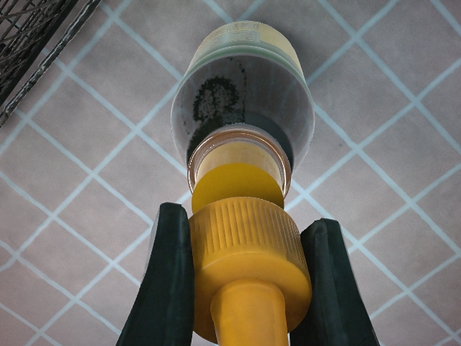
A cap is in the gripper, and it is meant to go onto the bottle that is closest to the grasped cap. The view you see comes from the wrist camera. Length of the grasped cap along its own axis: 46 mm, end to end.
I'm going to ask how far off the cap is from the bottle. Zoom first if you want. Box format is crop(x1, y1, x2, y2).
crop(90, 66, 370, 346)
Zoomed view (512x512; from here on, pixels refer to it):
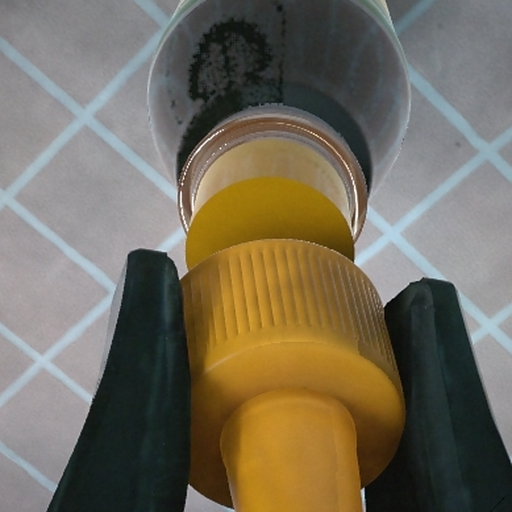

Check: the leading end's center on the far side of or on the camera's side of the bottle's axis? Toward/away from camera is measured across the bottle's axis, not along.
Far side

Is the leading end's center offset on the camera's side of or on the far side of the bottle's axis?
Far side

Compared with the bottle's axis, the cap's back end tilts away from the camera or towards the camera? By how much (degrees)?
Away, 7°
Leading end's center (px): x=270, y=331
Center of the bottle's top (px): x=269, y=255
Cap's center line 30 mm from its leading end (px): x=296, y=501
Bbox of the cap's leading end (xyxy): [155, 236, 383, 416]
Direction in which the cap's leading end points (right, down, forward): [-0.08, -0.52, 0.85]
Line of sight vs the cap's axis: 40°
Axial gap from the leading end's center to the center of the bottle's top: 13 mm
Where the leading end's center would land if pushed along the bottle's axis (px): x=273, y=284
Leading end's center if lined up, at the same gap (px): x=266, y=300
